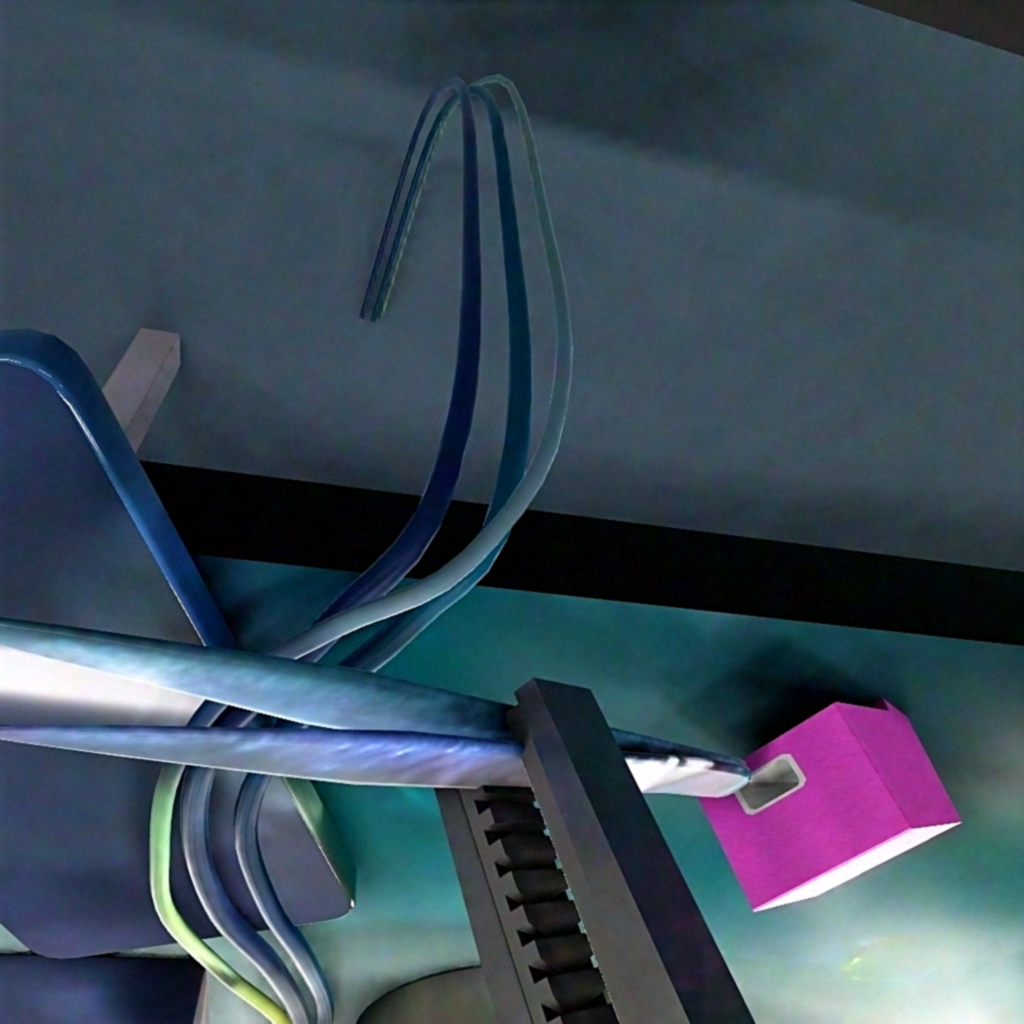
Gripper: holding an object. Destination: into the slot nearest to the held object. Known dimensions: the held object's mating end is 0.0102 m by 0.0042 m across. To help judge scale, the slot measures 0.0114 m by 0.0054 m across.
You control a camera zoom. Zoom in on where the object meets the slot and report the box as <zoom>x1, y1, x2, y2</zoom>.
<zoom>630, 660, 900, 930</zoom>
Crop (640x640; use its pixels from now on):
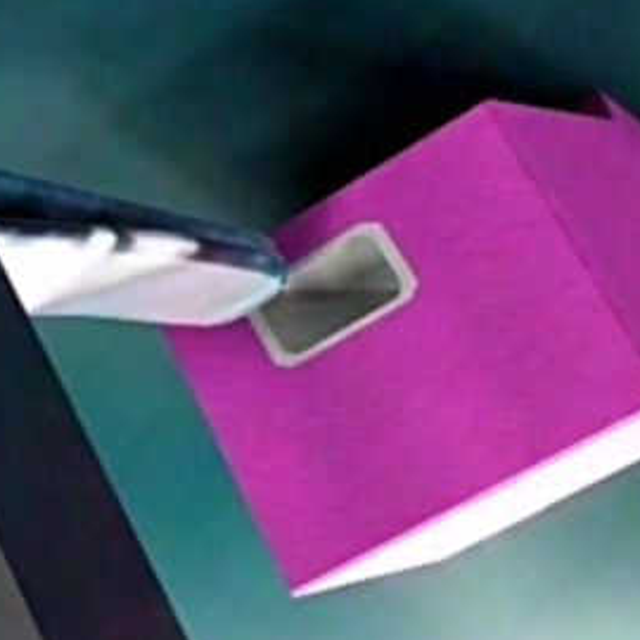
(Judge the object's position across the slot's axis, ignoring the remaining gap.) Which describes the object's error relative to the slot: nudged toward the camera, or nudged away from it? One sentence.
It's nudged away from the camera.
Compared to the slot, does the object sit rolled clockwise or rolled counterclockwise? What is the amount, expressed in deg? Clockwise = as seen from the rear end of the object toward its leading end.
counterclockwise, 3°
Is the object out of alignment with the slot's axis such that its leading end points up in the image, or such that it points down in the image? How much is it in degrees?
down, 4°
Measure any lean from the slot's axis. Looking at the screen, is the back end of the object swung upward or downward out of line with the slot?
upward
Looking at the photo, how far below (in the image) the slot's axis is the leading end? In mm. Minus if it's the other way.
-1
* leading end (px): (252, 286)
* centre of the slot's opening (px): (327, 294)
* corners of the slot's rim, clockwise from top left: (252, 296), (369, 227), (406, 292), (286, 361)
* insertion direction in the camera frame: [0.65, 0.22, 0.73]
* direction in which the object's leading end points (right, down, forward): [0.66, 0.28, 0.70]
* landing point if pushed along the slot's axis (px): (275, 286)
